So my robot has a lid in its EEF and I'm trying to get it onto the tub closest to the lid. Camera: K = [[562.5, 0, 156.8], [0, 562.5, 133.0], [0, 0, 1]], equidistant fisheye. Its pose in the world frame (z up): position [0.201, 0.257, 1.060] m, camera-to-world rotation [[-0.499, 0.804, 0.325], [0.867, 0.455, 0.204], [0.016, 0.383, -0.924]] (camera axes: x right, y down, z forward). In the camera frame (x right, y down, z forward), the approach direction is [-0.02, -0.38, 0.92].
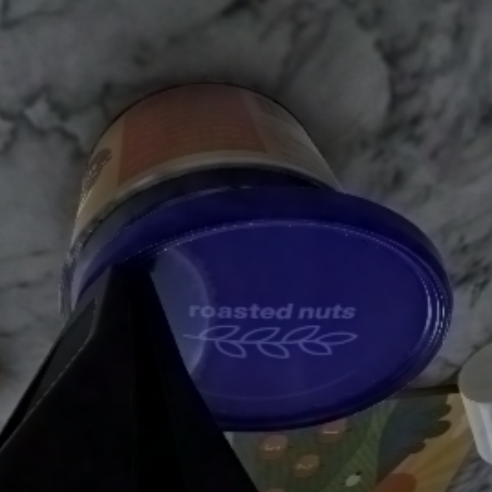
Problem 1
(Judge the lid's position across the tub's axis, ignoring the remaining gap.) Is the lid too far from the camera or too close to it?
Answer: Too close to the camera, by 3.7 mm.

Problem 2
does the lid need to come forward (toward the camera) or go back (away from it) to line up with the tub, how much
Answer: back, 3.7 mm

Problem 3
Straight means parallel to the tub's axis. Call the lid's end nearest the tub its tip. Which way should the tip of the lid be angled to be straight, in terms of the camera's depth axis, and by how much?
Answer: Away from the camera, 10.2°

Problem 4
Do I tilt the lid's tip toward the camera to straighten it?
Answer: No.

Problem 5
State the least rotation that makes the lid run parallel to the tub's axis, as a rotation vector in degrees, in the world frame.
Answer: [1, -13, 0]

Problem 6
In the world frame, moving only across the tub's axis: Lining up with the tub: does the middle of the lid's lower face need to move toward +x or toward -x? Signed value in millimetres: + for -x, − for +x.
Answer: -8.6

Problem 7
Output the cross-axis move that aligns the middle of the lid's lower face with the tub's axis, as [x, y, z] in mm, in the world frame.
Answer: [8.6, -3.7, 0.0]

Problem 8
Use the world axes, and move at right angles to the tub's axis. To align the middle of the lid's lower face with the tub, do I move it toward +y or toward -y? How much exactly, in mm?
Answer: 3.7 mm -y

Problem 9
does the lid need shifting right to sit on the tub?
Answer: no

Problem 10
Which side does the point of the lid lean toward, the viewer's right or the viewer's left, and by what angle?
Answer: The viewer's right, 8.3°

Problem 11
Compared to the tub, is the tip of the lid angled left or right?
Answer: Right.

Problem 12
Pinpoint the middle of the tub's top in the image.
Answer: (224, 311)

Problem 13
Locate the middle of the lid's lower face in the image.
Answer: (264, 327)

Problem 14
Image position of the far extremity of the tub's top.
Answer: (248, 410)

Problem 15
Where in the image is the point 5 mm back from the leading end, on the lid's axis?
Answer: (265, 345)

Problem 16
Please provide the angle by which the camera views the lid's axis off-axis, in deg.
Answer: 54.2

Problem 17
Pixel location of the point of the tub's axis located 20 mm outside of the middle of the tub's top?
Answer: (234, 367)

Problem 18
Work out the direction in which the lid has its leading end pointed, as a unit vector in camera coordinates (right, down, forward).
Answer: [0.08, -0.56, 0.82]

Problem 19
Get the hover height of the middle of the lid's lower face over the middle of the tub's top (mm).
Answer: 13.0

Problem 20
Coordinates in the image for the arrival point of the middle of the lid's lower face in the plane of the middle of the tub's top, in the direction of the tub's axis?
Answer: (255, 293)

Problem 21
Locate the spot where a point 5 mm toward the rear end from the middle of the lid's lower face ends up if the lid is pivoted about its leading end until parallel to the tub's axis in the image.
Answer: (268, 342)
